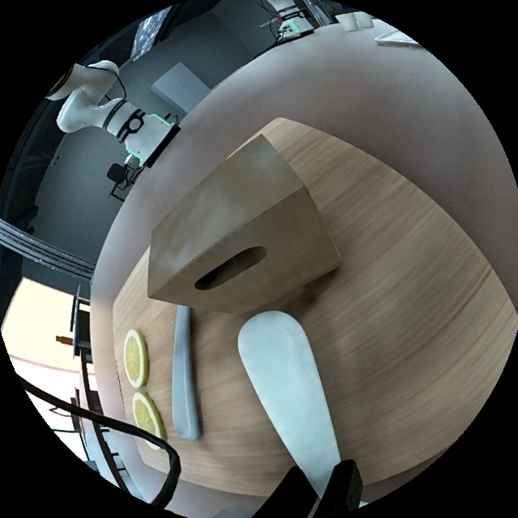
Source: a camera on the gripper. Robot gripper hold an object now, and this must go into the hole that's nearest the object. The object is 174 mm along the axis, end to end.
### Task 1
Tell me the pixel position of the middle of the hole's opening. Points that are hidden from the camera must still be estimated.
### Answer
(227, 271)

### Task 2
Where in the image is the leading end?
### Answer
(258, 314)

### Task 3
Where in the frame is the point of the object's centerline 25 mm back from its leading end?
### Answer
(285, 384)

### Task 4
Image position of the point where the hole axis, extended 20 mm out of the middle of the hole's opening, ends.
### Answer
(245, 345)

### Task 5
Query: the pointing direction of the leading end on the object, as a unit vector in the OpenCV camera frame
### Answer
[-0.33, -0.85, 0.42]

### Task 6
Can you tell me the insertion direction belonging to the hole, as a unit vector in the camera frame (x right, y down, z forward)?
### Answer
[-0.26, -0.82, 0.52]

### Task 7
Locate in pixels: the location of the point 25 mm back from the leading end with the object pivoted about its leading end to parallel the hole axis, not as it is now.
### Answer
(280, 387)

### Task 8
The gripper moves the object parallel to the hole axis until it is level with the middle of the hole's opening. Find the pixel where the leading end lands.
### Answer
(251, 289)

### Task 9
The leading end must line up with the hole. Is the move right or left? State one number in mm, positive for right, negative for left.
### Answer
-5.7

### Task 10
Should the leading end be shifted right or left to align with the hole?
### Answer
left

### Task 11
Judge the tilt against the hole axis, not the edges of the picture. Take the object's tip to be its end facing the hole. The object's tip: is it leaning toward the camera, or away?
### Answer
toward

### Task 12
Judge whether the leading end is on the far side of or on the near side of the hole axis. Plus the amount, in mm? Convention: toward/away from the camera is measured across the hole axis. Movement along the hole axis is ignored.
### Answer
16.5 mm to the far side

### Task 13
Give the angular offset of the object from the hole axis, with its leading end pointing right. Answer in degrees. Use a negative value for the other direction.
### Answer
-4

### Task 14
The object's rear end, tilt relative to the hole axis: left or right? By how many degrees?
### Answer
4 deg right

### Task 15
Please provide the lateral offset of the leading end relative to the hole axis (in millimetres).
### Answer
17.5
